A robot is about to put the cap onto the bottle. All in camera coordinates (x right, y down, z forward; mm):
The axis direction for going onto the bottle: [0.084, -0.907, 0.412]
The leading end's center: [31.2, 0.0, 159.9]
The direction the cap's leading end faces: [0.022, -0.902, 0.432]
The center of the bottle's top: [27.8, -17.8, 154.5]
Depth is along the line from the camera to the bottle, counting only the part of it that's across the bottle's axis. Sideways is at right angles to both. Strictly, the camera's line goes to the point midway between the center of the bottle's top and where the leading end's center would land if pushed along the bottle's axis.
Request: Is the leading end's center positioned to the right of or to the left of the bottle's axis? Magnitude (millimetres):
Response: 2.5 mm right
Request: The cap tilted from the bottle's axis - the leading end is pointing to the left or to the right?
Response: Left
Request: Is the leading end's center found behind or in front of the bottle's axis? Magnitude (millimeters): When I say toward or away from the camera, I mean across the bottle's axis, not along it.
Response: 12.9 mm behind
